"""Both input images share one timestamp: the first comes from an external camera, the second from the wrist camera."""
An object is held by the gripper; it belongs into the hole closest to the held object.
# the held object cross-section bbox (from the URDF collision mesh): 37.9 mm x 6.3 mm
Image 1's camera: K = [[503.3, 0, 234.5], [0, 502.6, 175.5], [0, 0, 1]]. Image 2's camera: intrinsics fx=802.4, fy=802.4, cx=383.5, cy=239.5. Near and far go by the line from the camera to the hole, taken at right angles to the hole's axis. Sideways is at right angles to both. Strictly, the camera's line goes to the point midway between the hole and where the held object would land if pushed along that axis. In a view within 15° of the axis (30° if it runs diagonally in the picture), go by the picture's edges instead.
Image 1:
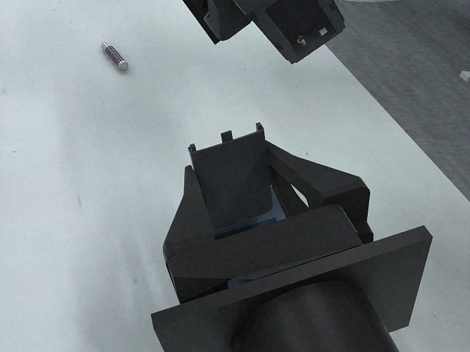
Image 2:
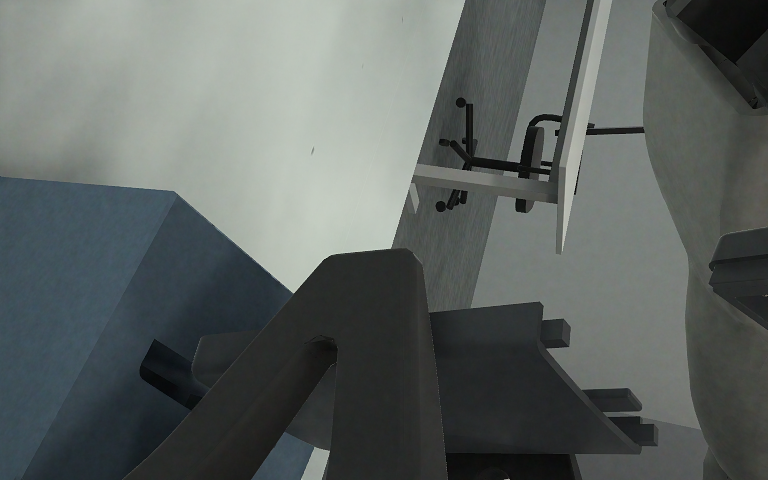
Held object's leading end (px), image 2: x=261, y=402
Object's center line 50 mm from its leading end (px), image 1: x=228, y=150
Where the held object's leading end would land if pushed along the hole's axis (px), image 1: x=241, y=230
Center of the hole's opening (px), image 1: x=246, y=231
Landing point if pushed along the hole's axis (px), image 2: x=213, y=388
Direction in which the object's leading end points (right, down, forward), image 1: [0.14, 0.73, 0.67]
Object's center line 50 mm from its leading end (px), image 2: x=541, y=392
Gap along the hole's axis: 12 mm
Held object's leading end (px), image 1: x=241, y=219
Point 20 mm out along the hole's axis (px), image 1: x=247, y=212
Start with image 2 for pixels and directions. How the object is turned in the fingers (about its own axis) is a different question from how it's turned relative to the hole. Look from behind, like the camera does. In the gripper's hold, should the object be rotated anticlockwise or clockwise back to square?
It should be rotated clockwise by 2 degrees.
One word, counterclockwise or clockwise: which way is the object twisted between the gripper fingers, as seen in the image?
counterclockwise
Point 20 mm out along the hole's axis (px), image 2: x=303, y=428
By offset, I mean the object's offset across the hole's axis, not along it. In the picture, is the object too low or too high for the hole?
It's too high in the picture.
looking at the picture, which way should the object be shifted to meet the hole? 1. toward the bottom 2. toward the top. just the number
1
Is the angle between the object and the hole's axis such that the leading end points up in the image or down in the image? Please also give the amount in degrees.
Down, 13 deg
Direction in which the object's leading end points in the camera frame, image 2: [-0.83, 0.14, 0.54]
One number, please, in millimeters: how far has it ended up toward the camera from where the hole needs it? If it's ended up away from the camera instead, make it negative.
+2 mm
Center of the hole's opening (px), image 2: x=218, y=402
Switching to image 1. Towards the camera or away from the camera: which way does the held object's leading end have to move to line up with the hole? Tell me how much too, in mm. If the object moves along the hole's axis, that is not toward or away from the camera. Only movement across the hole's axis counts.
Towards, 1 mm
